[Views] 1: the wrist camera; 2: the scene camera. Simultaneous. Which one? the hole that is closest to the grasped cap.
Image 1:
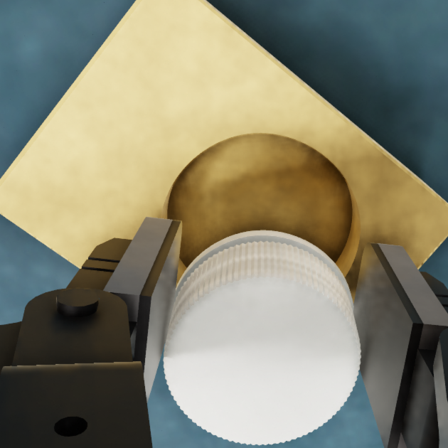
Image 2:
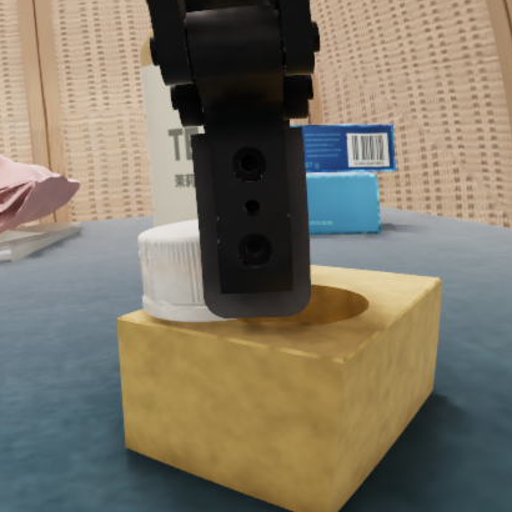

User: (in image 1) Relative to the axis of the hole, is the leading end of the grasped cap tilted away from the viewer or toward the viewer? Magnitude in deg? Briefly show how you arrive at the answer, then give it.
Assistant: Leading end at (262, 314)
10 mm back along its center line: (263, 339)
If it were straight, that would be at (263, 336)
The difference has a component of 3.0 px away from the viewer
At about 4.71 px/mm, that's 3.0 / 4.71 = 0.6 mm
Its rear end leans asin(0.6 / 10) = 3° that way, so its leading end points toward the viewer
Answer: Toward, 3 degrees

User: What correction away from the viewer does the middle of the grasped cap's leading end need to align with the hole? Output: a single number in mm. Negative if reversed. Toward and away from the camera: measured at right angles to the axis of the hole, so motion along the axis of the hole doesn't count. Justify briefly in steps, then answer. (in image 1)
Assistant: Image 1: leading end at (262, 314), hole at (261, 232)
Image 2: leading end at (219, 299), hole at (288, 301)
Let g be the gap along the axis, d the offset away from image 1's camera, and s the offset to the right in image 1
s ≈ -0.2 mm
In image 1 it looks 17.1 mm out along the axis: 0.31 g + 0.95 d = 17.1
In image 2 it looks 0.6 mm out along the axis: 0.97 g - 0.05 d - 0.25 s = 0.6
Solving: g = 1.5 mm, d = 17.5 mm
Answer: -17.5

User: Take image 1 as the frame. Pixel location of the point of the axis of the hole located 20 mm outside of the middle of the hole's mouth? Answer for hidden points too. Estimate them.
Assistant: (262, 267)

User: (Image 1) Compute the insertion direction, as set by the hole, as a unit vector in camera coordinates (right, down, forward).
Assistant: [-0.08, -0.22, 0.97]

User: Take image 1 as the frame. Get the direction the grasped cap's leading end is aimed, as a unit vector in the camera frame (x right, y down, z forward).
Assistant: [-0.08, -0.28, 0.96]

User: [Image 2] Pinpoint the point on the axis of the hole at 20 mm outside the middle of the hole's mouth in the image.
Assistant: (286, 221)

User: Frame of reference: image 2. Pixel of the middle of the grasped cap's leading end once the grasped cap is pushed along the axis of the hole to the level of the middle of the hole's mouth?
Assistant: (219, 305)

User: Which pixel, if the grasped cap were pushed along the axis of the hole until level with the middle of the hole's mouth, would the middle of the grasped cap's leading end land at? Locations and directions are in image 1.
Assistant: (262, 310)
